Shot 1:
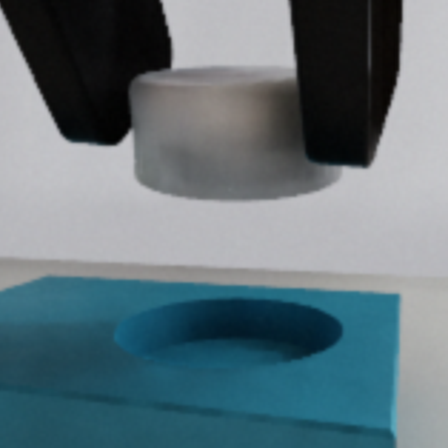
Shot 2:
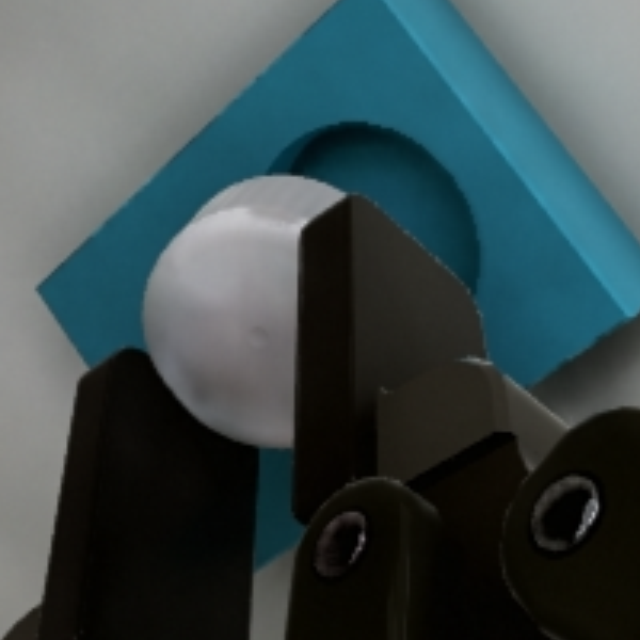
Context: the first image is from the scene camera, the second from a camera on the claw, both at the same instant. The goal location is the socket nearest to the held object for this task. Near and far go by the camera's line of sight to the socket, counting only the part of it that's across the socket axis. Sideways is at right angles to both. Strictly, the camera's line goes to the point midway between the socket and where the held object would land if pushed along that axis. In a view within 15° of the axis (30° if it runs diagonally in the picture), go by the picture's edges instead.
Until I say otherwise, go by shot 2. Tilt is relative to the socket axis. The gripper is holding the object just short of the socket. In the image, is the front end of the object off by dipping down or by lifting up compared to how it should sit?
up

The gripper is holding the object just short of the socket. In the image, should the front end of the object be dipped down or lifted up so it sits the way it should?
down

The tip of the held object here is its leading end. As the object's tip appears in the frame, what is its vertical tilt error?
Tip tilted up

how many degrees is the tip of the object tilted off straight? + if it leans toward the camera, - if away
-6°

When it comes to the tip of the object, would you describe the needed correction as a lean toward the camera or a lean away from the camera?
Toward

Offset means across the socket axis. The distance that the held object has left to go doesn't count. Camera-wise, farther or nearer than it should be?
Nearer
